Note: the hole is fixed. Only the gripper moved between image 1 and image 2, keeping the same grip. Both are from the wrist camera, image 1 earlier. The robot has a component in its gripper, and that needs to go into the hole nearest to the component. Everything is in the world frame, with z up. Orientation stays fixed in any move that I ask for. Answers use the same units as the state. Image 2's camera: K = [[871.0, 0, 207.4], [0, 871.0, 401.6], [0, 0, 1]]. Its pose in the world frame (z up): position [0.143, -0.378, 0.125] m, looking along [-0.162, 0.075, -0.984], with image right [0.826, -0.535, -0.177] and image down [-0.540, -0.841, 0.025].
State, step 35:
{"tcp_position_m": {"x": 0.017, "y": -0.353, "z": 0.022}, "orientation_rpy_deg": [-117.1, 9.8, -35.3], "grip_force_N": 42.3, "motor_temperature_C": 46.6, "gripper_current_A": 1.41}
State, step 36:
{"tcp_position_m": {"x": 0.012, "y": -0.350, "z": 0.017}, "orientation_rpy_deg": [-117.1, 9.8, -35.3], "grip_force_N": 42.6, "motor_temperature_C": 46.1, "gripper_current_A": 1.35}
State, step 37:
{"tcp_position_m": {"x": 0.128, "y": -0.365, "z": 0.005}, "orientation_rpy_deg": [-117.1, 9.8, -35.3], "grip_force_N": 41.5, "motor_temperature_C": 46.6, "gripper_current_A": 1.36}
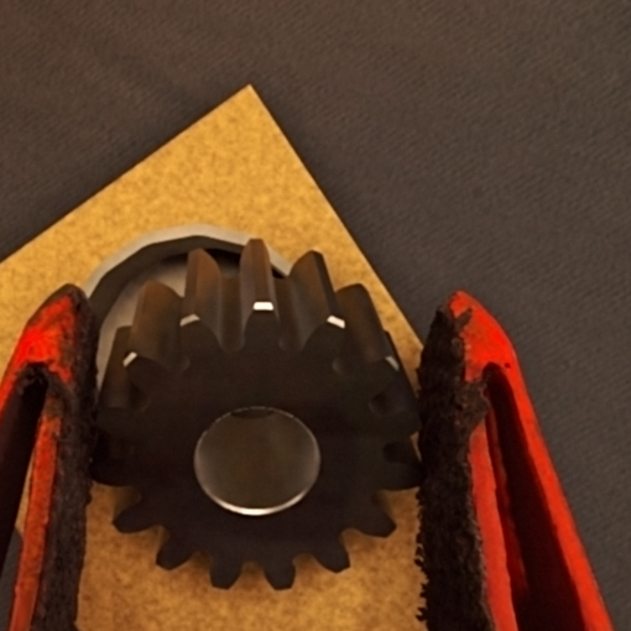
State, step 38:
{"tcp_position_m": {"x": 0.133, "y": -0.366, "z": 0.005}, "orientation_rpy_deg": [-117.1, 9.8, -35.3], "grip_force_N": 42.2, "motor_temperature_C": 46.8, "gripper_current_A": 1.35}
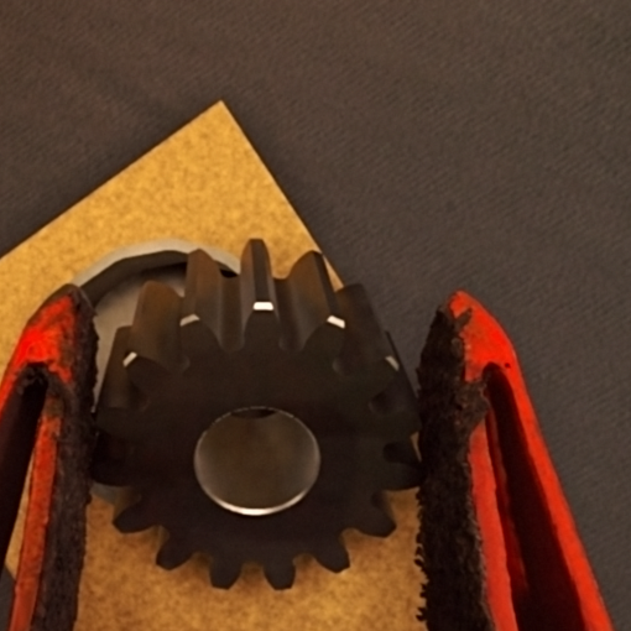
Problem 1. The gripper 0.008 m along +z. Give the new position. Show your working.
Now at {"x": 0.133, "y": -0.366, "z": 0.005}
Move by {"x": 0.000, "y": 0.000, "z": 0.008}
x: 0.133 + 0.000 = 0.133
y: -0.366 + 0.000 = -0.366
z: 0.005 + 0.008 = 0.013
=> {"x": 0.133, "y": -0.366, "z": 0.013}
